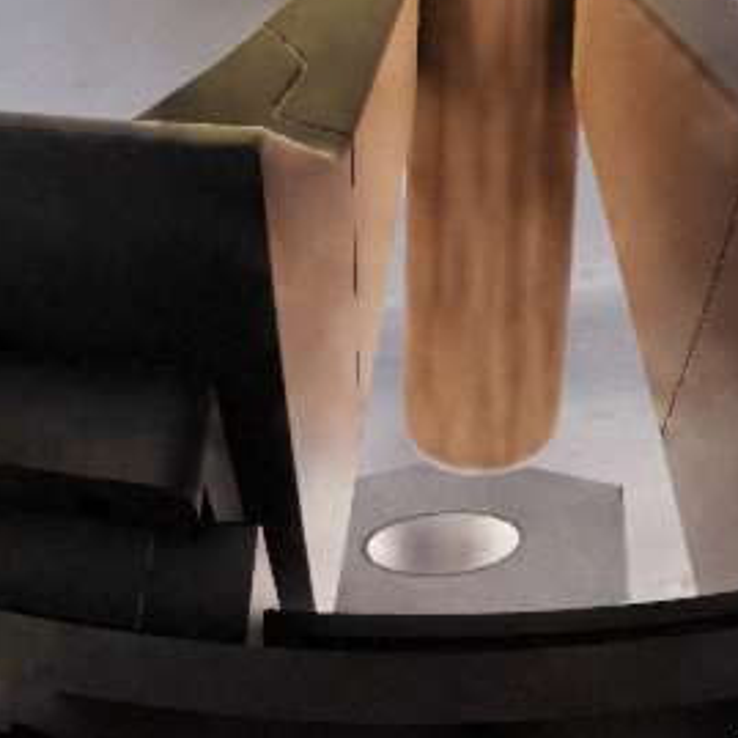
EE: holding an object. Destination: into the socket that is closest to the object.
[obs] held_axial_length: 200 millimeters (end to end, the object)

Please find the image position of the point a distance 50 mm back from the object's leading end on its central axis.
(491, 130)

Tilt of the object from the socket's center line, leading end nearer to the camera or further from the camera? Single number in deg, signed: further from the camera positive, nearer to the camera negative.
15

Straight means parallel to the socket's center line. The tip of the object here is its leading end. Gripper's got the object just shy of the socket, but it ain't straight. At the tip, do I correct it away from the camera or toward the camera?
Toward

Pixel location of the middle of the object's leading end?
(480, 448)

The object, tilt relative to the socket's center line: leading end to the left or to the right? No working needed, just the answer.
Left

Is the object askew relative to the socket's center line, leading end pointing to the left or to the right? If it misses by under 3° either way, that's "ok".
Left

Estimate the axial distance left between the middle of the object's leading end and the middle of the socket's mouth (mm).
23.7 mm

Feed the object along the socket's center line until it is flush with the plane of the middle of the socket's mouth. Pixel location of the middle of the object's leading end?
(491, 579)

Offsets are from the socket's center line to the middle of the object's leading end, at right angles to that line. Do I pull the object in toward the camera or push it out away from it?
Push it out away from the camera, 11.7 mm.

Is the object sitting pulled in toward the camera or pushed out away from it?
Pulled in toward the camera, 11.7 mm.

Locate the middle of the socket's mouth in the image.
(443, 542)
